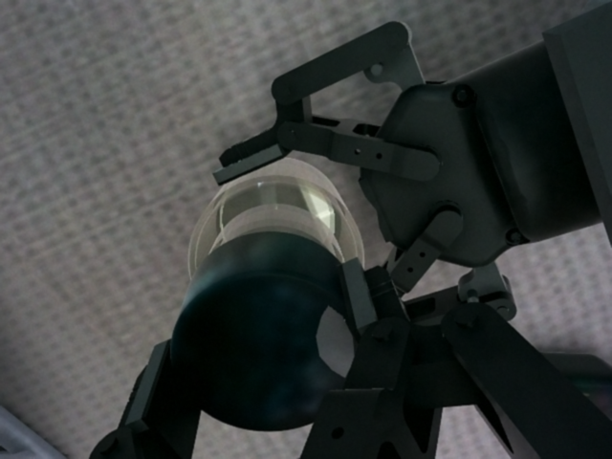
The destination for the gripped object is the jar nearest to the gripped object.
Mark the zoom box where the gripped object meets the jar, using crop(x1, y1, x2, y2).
crop(120, 130, 430, 440)
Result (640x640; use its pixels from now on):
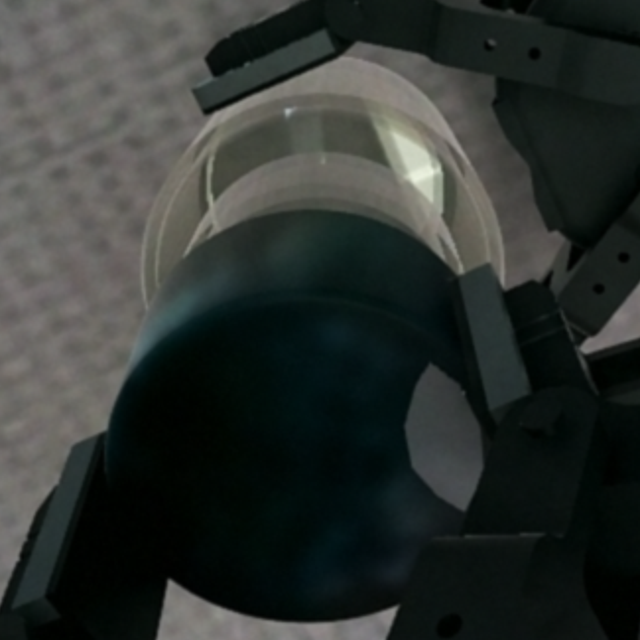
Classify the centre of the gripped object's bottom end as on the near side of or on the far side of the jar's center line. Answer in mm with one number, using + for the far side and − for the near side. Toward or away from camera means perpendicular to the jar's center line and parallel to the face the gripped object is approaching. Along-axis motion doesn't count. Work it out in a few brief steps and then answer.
Leading end at (313, 368), jar at (320, 336)
Gap along the axis ≈ 6.0 mm
Pushed straight on, it lands at (314, 354)
Its miss has a component of 18.2 px to the far side
Scale that way ≈ 5.3 px/mm
Offset = 18.2 / 5.3 = 3.4 mm
Answer: 3.4
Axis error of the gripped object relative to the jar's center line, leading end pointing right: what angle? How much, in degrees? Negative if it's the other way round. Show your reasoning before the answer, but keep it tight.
Leading end at (313, 368)
20 mm back along its center line: (310, 439)
If it were straight, that would be at (309, 421)
The difference has a component of 2.2 px right
At about 6.54 px/mm, that's 2.2 / 6.54 = 0.3 mm
Its rear end leans asin(0.3 / 20) = 1° that way, so its leading end points left
Answer: -1
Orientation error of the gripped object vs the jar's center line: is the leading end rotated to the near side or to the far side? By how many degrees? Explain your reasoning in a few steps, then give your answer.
If it were straight, the gripped object would be seen about 23° from end-on
It's seen about 33° from end-on
Its rear end leans 33 - 23 = 10° to the far side, so its leading end points to the near side
Answer: near side, 10 deg
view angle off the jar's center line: 22 deg
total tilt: 9 deg
